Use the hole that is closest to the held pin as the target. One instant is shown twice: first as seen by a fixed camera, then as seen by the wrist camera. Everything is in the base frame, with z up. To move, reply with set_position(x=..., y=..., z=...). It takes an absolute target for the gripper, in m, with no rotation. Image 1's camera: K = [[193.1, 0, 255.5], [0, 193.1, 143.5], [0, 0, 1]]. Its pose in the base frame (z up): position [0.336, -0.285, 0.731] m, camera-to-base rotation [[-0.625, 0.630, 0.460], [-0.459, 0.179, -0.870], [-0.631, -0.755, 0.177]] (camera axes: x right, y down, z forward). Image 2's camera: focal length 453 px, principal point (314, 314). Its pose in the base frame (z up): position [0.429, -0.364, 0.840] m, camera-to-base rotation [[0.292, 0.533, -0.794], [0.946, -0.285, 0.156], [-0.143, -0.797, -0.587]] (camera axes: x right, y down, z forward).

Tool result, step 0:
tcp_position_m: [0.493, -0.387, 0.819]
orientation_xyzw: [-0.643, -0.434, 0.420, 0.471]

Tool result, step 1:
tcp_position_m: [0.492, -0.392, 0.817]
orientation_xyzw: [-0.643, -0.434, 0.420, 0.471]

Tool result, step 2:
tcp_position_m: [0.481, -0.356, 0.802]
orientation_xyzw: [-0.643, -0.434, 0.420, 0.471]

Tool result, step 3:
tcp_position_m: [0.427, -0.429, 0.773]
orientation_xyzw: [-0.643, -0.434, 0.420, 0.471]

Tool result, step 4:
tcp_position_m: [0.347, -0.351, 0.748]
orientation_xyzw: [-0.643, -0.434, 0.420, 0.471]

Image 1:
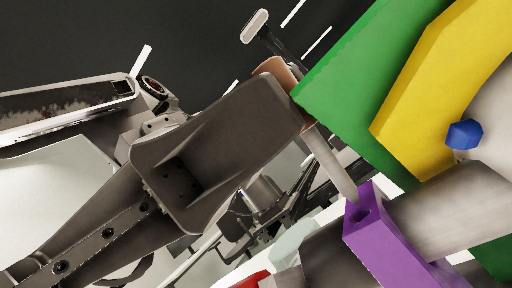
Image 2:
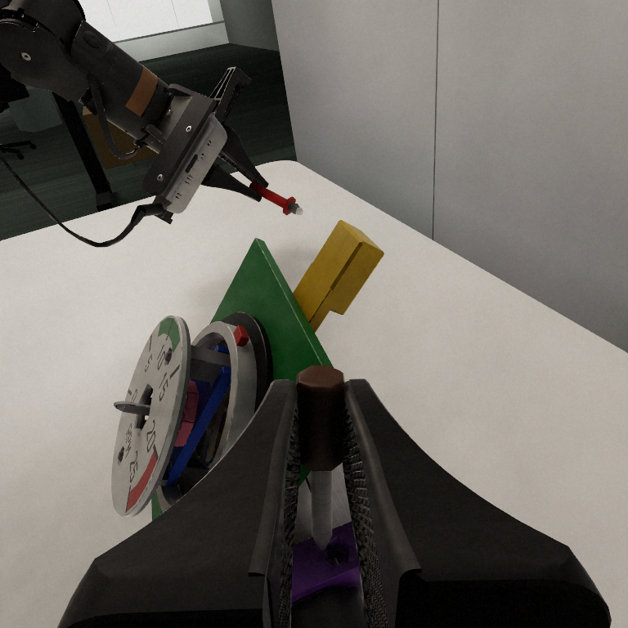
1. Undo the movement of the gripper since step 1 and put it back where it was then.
set_position(x=0.492, y=-0.392, z=0.817)

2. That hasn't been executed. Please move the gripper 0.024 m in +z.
set_position(x=0.347, y=-0.351, z=0.772)

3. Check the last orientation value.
[-0.643, -0.434, 0.420, 0.471]

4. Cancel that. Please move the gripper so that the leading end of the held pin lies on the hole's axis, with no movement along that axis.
set_position(x=0.348, y=-0.348, z=0.748)
